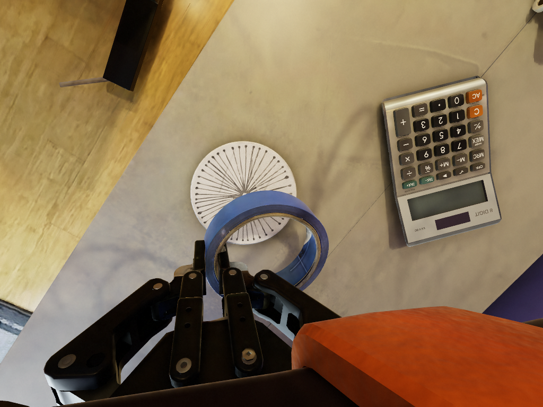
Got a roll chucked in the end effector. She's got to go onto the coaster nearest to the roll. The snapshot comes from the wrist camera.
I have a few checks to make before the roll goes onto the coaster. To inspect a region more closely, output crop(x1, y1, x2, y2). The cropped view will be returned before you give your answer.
crop(170, 130, 400, 360)
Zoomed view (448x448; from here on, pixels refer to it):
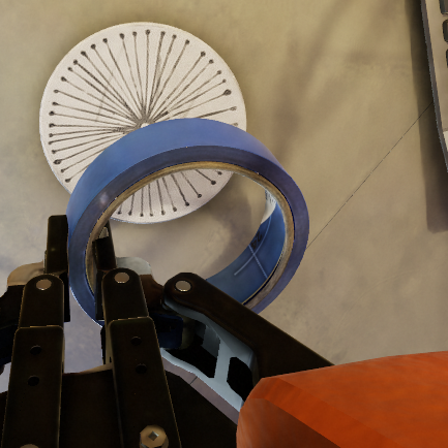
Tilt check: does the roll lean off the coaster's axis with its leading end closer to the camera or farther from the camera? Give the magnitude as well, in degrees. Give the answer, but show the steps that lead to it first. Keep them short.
Leading end at x=180, y=216
20 mm back along its center line: x=191, y=245
If it were straight, that would be at x=183, y=237
The difference has a component of 9.4 px farther from the camera
At about 2.33 px/mm, that's 9.4 / 2.33 = 4.0 mm
Its rear end leans asin(4.0 / 20) = 12° that way, so its leading end points closer to the camera
Answer: closer, 12 degrees
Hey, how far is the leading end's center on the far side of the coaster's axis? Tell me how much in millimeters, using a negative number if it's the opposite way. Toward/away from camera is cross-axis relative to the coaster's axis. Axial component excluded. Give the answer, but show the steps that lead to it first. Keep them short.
Leading end at x=180, y=216, coaster at x=144, y=129
Gap along the axis ≈ 48.8 mm
Pushed straight on, it lands at x=174, y=178
Its miss has a component of 51.9 px farther from the camera
Scale that way ≈ 1.87 px/mm
Offset = 51.9 / 1.87 = 27.8 mm
Answer: 27.8
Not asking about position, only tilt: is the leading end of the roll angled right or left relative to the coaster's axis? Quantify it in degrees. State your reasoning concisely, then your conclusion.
Leading end at x=180, y=216
20 mm back along its center line: x=191, y=245
If it were straight, that would be at x=183, y=237
The difference has a component of 7.1 px right
At about 2.57 px/mm, that's 7.1 / 2.57 = 2.8 mm
Its rear end leans asin(2.8 / 20) = 8° that way, so its leading end points left
Answer: left, 8 degrees
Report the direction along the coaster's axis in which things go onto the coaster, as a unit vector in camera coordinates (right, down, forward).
[-0.09, -0.27, 0.96]
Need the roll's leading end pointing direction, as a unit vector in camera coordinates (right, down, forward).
[-0.24, -0.44, 0.87]
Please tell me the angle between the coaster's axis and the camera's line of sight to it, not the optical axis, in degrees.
14 degrees
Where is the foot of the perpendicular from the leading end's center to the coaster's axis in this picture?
x=144, y=157
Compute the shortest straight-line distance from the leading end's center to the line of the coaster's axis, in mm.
30.7 mm
